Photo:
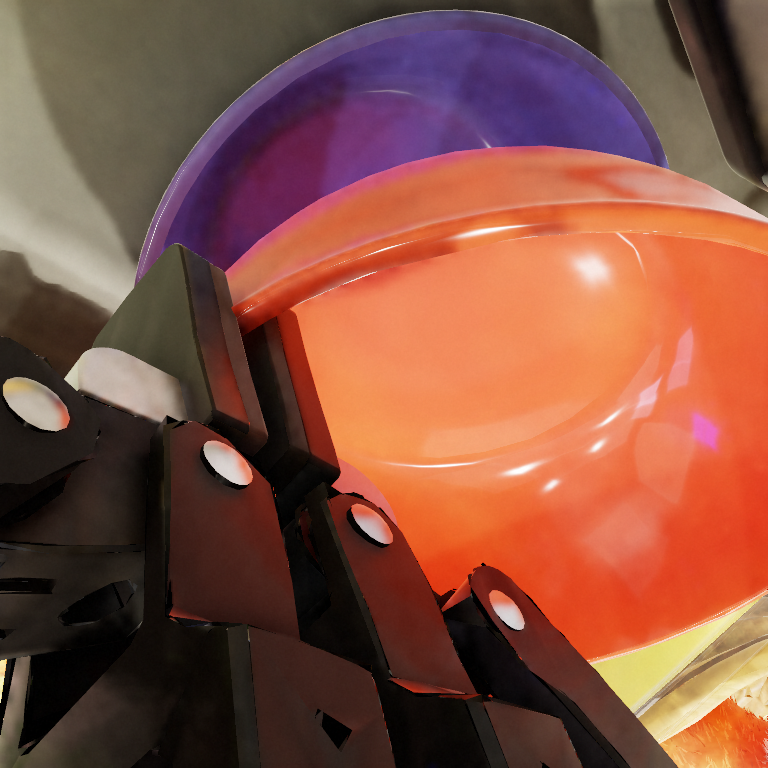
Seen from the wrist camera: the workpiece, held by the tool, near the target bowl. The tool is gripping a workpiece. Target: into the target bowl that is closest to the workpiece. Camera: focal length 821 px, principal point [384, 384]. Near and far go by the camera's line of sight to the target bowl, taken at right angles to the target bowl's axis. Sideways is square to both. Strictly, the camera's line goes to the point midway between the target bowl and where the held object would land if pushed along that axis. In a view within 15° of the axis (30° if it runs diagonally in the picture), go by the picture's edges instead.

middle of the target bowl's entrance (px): [431, 325]
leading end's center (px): [463, 343]
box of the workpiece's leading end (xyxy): [252, 161, 674, 466]
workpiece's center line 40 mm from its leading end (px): [498, 498]
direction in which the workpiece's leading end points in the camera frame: [-0.10, -0.75, 0.66]
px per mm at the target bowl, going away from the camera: 3.3
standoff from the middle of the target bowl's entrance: 23.3 mm
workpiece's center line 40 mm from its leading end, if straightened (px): [556, 446]
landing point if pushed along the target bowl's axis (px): [423, 298]
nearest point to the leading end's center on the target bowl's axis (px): [471, 371]

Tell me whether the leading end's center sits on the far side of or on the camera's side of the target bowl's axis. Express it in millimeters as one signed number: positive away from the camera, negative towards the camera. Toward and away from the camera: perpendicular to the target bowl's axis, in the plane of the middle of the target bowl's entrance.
-7.6

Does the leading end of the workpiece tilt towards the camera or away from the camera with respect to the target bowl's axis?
towards

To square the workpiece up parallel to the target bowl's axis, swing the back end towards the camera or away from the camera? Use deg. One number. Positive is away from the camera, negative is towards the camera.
-5

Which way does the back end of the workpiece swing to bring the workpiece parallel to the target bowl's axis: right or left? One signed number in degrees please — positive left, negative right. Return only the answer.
-21
